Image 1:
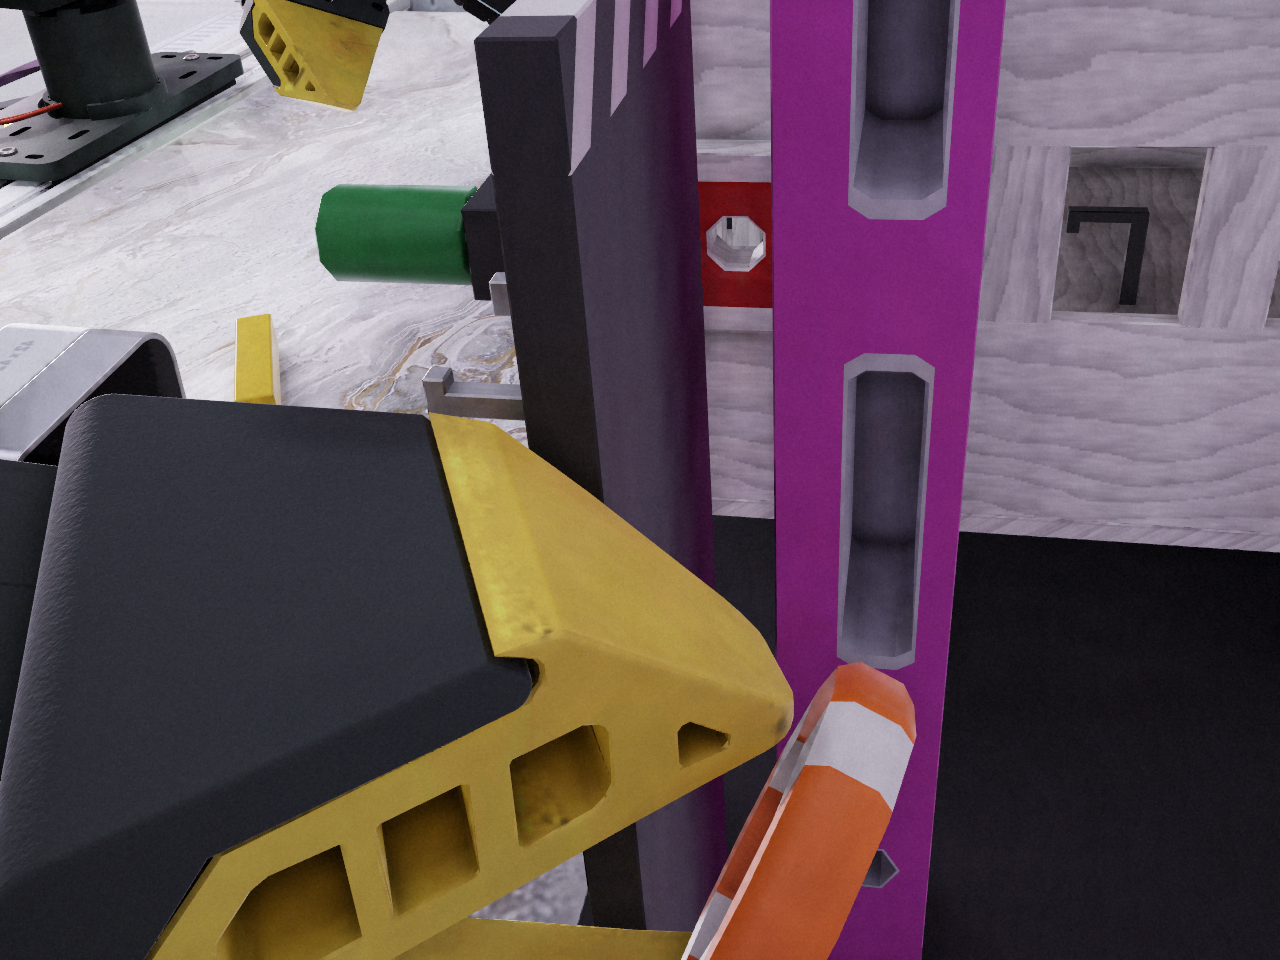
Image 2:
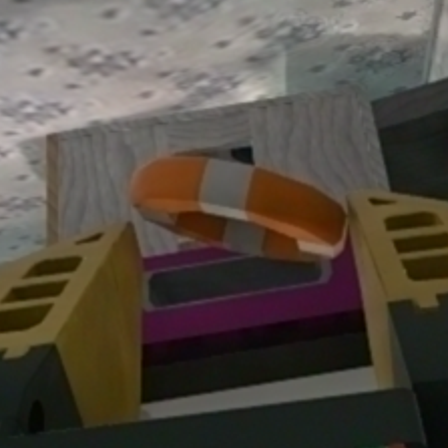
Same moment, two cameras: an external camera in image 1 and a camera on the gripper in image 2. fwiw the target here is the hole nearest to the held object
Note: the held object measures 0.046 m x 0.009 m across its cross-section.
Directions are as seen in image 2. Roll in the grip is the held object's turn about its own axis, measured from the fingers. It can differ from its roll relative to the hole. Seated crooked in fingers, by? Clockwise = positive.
+18.9°
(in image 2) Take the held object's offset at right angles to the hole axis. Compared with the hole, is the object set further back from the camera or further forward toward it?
Further forward
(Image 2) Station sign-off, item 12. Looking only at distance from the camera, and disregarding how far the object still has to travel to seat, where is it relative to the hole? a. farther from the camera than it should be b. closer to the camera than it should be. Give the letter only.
b
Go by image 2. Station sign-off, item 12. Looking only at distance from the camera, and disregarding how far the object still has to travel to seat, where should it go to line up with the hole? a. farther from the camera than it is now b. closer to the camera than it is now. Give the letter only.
a
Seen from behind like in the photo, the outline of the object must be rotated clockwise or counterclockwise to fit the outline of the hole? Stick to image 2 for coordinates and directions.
counterclockwise
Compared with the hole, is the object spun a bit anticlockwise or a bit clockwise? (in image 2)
clockwise
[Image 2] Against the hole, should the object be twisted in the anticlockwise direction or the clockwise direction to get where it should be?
anticlockwise
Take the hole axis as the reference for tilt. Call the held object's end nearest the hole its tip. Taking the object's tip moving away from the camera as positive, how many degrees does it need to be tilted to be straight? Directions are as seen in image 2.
-10.8°
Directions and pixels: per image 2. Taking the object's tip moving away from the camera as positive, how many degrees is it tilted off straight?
10.8°
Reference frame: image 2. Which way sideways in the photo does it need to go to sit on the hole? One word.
left
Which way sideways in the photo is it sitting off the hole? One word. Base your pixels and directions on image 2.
right
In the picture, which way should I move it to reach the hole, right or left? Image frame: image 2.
left
